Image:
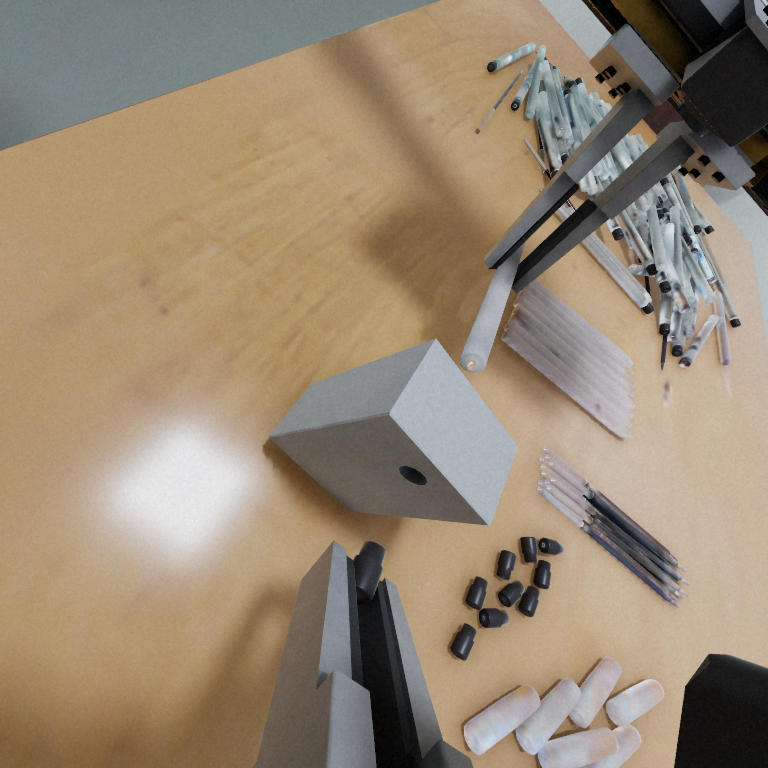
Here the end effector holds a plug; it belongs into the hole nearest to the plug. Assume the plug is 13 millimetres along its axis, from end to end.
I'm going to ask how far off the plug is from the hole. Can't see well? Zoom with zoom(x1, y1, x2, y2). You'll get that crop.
zoom(220, 410, 450, 640)
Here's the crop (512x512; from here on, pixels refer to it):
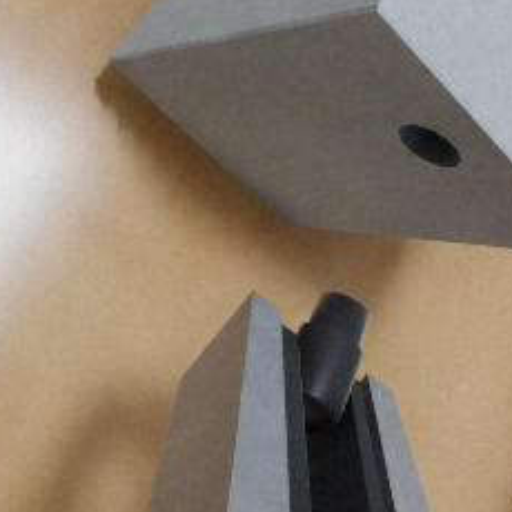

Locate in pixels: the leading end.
[344, 308]

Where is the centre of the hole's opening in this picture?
[429, 146]

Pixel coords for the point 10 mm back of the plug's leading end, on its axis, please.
[311, 388]

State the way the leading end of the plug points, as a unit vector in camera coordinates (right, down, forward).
[0.35, -0.59, 0.73]

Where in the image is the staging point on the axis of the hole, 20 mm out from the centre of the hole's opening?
[361, 277]

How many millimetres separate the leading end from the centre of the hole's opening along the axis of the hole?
24.7 mm

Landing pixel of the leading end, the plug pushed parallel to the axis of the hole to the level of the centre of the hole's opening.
[431, 140]

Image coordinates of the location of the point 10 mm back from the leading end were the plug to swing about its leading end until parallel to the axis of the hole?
[302, 390]

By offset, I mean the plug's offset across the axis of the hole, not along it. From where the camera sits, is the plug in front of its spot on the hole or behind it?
in front

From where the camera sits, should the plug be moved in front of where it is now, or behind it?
behind

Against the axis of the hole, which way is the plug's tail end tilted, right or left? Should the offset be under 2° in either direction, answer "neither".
right

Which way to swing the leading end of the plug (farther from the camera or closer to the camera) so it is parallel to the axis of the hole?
closer

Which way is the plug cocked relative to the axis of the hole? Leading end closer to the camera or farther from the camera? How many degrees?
farther, 12°
